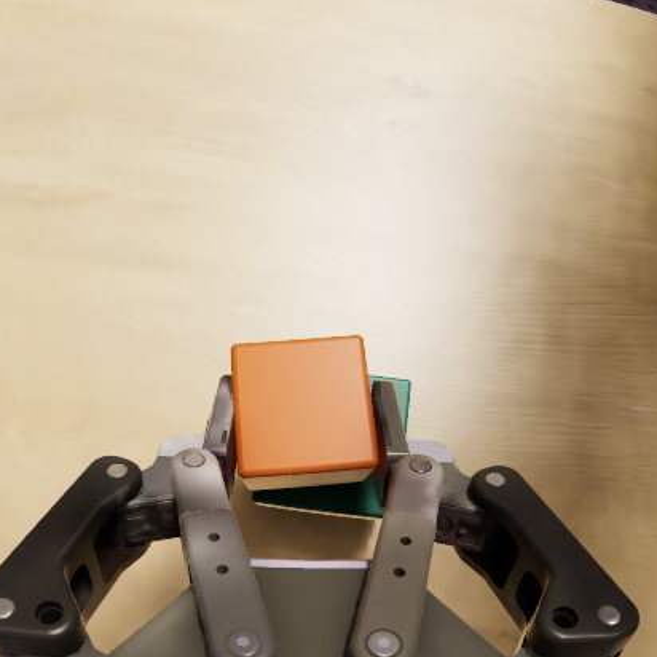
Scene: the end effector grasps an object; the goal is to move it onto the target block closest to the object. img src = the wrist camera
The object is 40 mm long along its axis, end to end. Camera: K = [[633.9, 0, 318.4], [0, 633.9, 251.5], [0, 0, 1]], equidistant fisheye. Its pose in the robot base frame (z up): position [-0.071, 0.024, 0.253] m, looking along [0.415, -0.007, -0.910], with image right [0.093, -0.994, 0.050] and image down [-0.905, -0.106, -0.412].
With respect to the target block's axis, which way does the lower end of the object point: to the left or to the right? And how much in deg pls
0°
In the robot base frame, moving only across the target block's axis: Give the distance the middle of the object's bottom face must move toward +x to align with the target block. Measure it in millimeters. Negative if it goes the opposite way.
-2
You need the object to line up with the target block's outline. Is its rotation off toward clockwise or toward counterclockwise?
It's off toward counterclockwise.
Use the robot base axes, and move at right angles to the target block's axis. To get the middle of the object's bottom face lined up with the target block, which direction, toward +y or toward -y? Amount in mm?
-y, 12 mm
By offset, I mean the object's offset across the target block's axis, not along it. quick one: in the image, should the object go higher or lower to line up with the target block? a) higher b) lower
b
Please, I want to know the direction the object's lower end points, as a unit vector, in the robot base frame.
[-0.05, -0.01, -1.00]
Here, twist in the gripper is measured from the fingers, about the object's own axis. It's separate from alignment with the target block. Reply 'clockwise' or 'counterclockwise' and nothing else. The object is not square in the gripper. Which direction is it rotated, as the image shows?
counterclockwise
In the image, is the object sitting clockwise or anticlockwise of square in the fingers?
anticlockwise
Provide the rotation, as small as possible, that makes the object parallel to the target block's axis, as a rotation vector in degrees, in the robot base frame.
[1, -3, 0]
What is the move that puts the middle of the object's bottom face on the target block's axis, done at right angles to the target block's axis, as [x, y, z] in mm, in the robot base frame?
[-1.7, -11.6, 0.0]
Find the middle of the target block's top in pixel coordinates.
(334, 440)
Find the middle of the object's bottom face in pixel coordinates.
(301, 430)
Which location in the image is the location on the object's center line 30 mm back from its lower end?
(302, 411)
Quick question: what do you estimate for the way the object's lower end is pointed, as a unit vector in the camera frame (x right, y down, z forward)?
[-0.04, 0.46, 0.89]
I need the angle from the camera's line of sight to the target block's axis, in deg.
8°
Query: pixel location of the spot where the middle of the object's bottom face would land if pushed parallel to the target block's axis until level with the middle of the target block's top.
(300, 432)
